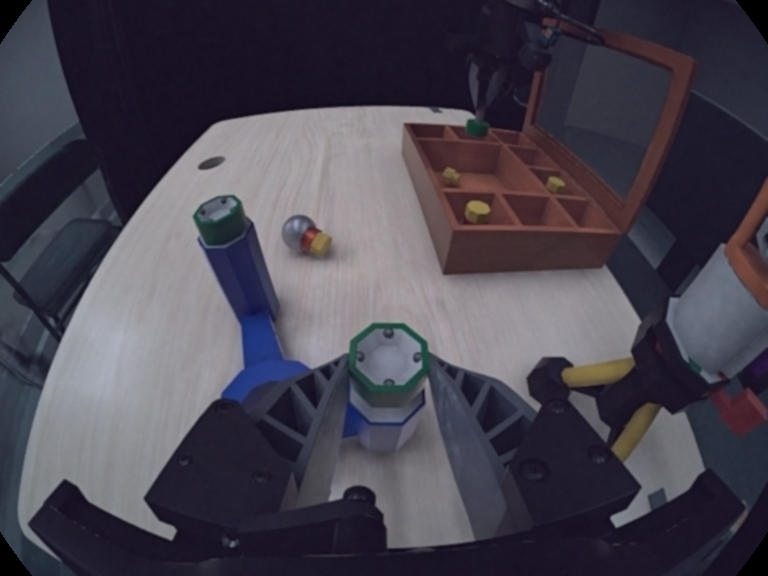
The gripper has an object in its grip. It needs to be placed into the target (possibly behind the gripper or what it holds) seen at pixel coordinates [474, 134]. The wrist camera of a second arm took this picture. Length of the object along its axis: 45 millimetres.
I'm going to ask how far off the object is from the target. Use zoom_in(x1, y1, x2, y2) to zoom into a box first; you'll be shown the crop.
zoom_in(430, 70, 530, 170)
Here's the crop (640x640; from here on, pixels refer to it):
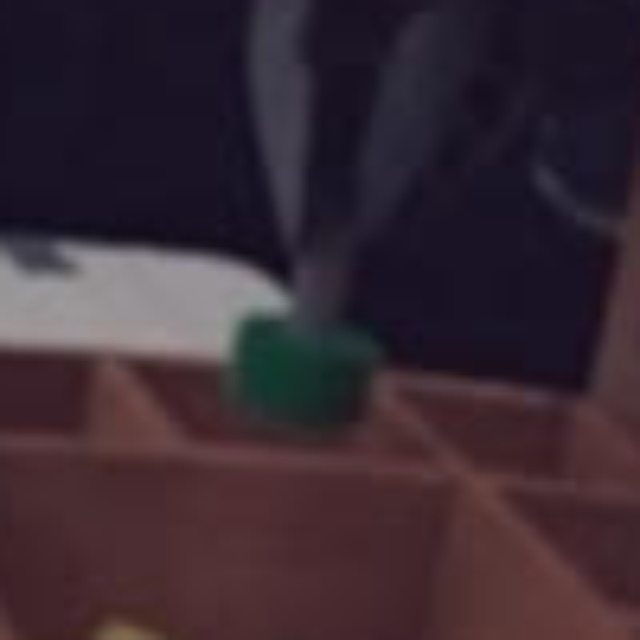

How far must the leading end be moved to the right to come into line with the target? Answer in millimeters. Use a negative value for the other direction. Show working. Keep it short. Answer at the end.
Leading end at [295, 405], target at [282, 410]
Gap along the axis ≈ 3.3 mm
Pushed straight in, it lands at [293, 418]
Its miss has a component of 12.4 px to the right
Scale that way ≈ 4.53 px/mm
Offset = 12.4 / 4.53 = 2.7 mm
Final answer: -2.7
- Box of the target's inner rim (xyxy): [122, 361, 449, 468]
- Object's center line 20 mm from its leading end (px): [312, 322]
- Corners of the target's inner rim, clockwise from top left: [122, 361], [361, 382], [449, 468], [191, 445]
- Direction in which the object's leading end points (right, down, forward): [-0.04, 0.67, 0.74]
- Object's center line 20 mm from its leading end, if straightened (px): [310, 322]
